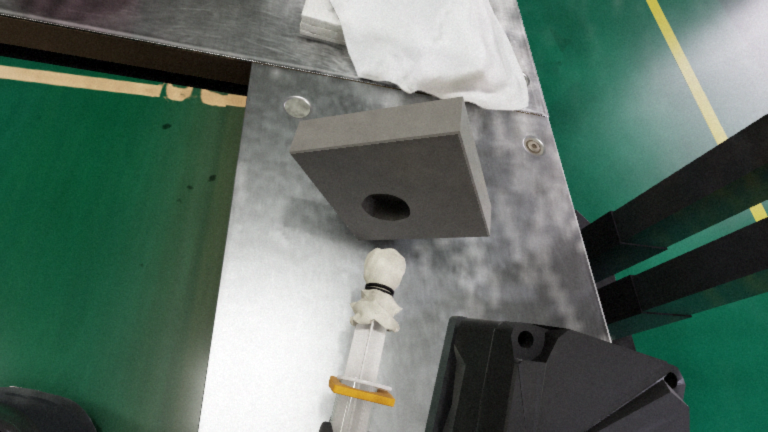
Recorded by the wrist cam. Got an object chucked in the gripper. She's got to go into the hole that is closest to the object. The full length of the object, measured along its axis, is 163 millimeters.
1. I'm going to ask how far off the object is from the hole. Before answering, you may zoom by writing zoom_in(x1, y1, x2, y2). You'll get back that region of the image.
zoom_in(250, 142, 540, 432)
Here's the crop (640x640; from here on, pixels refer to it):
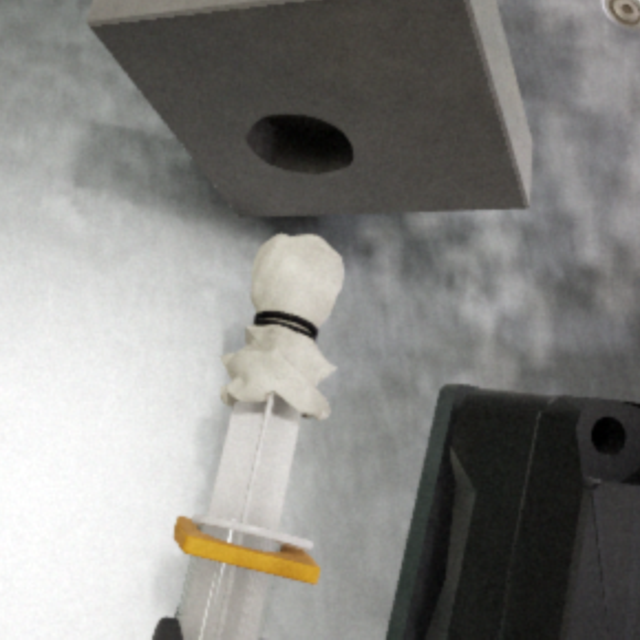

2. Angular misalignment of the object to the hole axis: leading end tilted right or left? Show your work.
Leading end at (307, 240)
50 mm back along its center line: (254, 478)
If it were straight, that would be at (266, 475)
The difference has a component of 11.0 px left
At about 5.23 px/mm, that's 11.0 / 5.23 = 2.1 mm
Its back end leans asin(2.1 / 50) = 2° that way, so its leading end points right
Answer: Right

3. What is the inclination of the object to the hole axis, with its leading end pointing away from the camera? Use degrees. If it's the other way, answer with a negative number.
-7
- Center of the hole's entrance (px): (300, 146)
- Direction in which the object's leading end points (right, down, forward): [0.21, -0.89, 0.40]
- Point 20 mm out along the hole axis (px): (286, 222)
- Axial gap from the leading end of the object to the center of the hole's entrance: 23.4 mm
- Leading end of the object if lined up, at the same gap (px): (283, 236)
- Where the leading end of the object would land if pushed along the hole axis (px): (322, 149)
